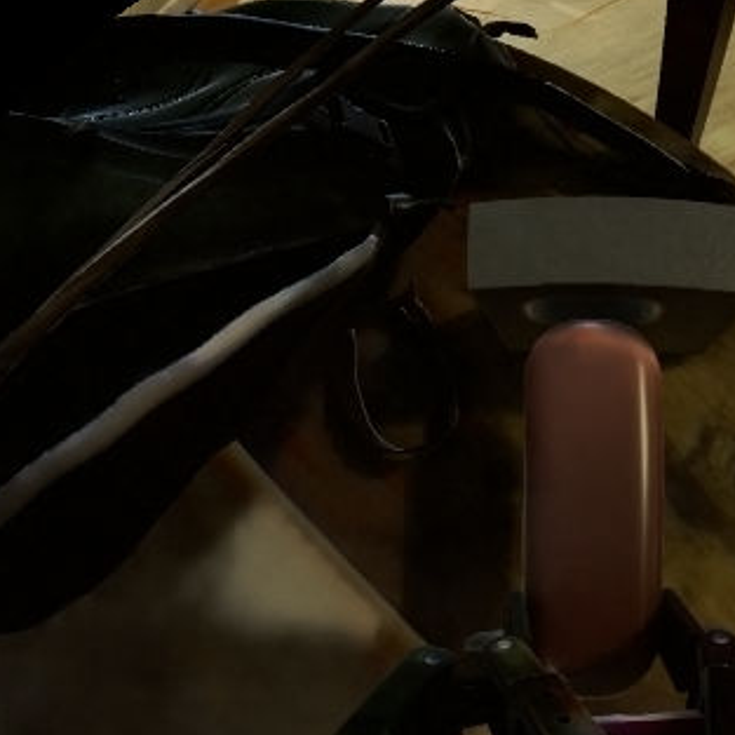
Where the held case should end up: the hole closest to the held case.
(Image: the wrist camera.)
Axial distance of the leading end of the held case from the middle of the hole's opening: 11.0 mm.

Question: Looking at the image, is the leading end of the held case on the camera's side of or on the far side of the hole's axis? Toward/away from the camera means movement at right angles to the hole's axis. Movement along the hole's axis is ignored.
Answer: Camera's side

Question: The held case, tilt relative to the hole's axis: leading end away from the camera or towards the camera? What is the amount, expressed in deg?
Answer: 7° away

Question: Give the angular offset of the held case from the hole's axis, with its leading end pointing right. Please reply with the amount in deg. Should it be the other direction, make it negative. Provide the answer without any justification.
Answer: 0

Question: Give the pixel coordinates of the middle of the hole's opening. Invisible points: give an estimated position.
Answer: (592, 311)

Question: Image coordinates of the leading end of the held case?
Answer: (591, 325)

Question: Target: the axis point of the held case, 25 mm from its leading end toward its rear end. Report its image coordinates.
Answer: (593, 386)

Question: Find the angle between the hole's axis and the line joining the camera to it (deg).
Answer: 71

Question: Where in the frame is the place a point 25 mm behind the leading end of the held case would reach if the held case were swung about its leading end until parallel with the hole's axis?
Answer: (592, 388)

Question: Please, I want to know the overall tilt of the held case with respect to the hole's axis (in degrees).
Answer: 7
